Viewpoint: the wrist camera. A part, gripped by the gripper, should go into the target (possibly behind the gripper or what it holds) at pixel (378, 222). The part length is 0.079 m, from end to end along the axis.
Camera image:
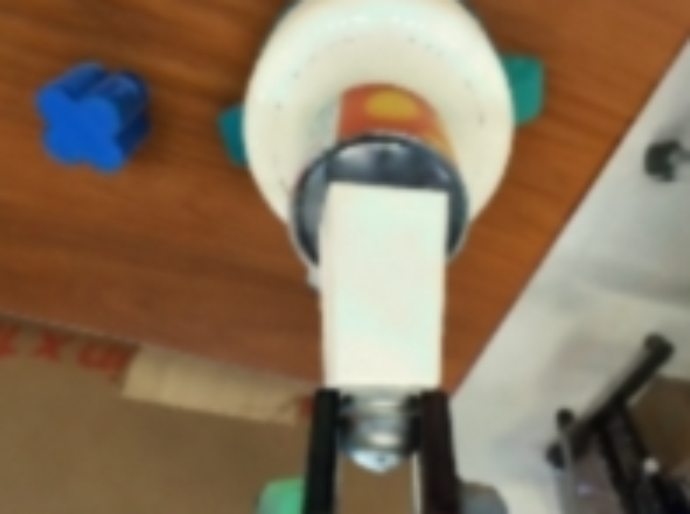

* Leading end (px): (378, 212)
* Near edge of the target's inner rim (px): (375, 143)
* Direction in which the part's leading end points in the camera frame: [0.00, -0.96, 0.27]
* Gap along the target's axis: 13.7 mm
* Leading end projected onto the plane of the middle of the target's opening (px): (377, 192)
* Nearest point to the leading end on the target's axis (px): (378, 243)
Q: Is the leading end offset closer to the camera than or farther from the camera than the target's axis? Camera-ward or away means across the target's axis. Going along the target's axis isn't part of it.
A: Closer
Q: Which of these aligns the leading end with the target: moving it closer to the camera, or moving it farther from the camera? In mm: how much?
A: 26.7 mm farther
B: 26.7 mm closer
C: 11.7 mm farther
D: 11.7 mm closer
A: C
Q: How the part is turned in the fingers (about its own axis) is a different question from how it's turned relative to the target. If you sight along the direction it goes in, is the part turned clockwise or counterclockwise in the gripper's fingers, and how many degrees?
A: Clockwise, 10 degrees
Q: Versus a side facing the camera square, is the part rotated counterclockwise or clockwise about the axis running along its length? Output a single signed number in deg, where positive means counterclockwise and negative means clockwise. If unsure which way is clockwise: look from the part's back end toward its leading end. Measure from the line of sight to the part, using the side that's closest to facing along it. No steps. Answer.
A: -12
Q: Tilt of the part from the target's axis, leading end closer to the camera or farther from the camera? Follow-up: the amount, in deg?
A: Closer, 35°
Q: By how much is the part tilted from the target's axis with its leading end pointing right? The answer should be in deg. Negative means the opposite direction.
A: 1
